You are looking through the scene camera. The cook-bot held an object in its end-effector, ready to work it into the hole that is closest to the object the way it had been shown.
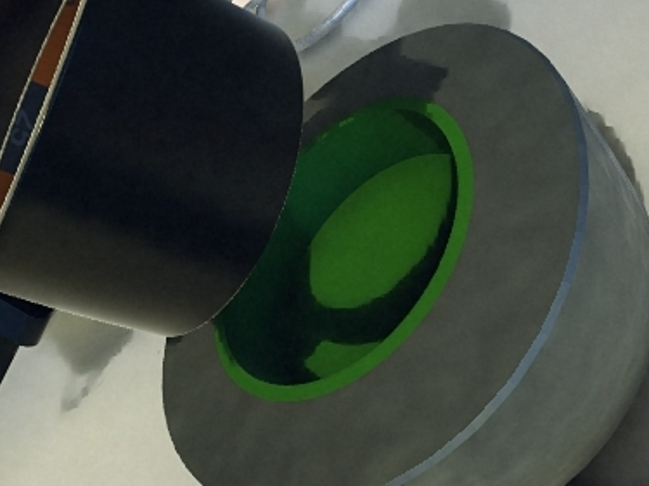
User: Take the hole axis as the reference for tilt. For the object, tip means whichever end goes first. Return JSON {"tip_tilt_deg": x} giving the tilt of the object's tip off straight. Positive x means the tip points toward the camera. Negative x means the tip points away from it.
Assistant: {"tip_tilt_deg": -4}

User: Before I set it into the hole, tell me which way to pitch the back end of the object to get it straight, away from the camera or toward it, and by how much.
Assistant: Away from the camera by 4°

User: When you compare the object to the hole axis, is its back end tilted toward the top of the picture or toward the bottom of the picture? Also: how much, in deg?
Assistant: 13° down

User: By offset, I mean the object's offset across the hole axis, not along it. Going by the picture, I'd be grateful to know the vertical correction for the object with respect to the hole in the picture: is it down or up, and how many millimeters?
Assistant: Up, 2.7 mm

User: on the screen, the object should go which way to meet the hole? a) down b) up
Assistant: b

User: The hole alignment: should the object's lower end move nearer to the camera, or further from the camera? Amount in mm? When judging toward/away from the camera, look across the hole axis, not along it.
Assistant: 3.2 mm further

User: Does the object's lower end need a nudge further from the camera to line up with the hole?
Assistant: Yes

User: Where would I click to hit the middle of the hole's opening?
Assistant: (325, 237)

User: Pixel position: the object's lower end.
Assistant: (200, 173)

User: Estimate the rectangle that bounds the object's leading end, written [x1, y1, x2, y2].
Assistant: [129, 22, 305, 337]

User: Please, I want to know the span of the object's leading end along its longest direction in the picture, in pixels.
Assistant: 331

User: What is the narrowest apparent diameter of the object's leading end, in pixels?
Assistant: 143

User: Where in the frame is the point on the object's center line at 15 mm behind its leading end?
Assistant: (101, 136)

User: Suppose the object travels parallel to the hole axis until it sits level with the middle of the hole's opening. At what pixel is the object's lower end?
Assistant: (325, 257)

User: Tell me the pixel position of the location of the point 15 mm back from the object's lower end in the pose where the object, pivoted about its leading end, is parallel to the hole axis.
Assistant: (112, 112)
